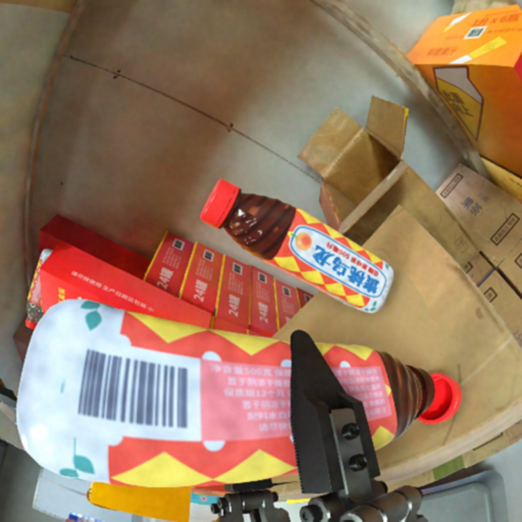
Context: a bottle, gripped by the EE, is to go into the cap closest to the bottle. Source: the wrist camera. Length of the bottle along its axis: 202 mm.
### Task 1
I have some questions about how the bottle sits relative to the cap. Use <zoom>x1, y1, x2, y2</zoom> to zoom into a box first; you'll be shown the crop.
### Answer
<zoom>230, 270, 460, 500</zoom>
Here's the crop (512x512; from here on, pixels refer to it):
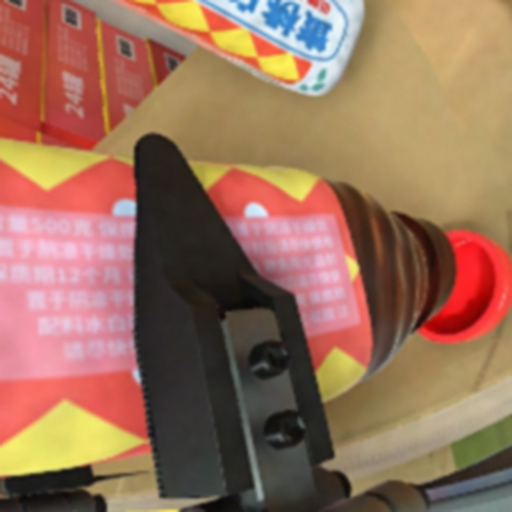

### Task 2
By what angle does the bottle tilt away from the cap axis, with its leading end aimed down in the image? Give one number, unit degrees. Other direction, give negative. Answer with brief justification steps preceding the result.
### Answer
Leading end at [409, 271]
50 mm back along its center line: [304, 292]
If it were straight, that would be at [314, 252]
The difference has a component of 41.6 px down in the image
At about 3.98 px/mm, that's 41.6 / 3.98 = 10.5 mm
Its rear end leans asin(10.5 / 50) = 12° that way, so its leading end points up in the image
So: -12

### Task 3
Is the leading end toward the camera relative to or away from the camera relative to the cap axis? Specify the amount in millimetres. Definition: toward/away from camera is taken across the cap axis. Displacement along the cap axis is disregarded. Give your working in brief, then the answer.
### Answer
Leading end at [409, 271], cap at [451, 286]
Gap along the axis ≈ 31.8 mm
Pushed straight in, it lands at [451, 278]
Its miss has a component of 1.8 px away from the camera
Scale that way ≈ 2.45 px/mm
Offset = 1.8 / 2.45 = 0.7 mm
So: 0.7 mm away
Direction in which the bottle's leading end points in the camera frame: [0.89, 0.22, 0.39]
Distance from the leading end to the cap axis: 2.9 mm
